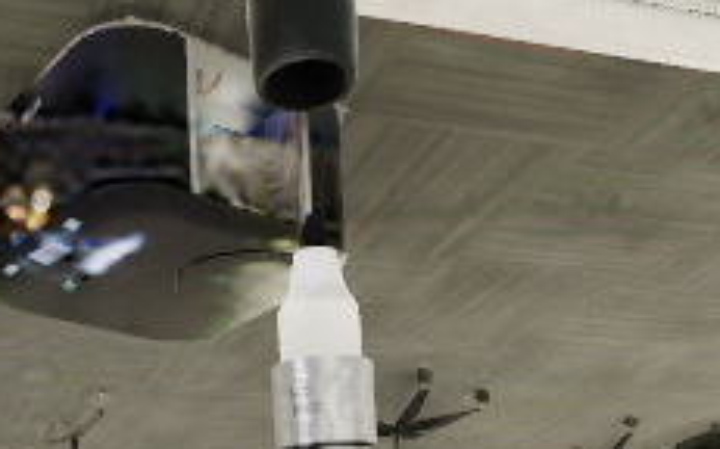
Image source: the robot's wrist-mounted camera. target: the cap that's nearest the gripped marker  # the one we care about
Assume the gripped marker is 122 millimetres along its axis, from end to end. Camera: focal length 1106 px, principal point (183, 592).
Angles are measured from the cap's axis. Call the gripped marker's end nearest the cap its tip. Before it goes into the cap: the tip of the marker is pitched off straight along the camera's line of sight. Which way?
Toward the lens

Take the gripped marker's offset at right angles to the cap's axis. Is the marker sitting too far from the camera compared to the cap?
Yes

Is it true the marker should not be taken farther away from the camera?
Yes
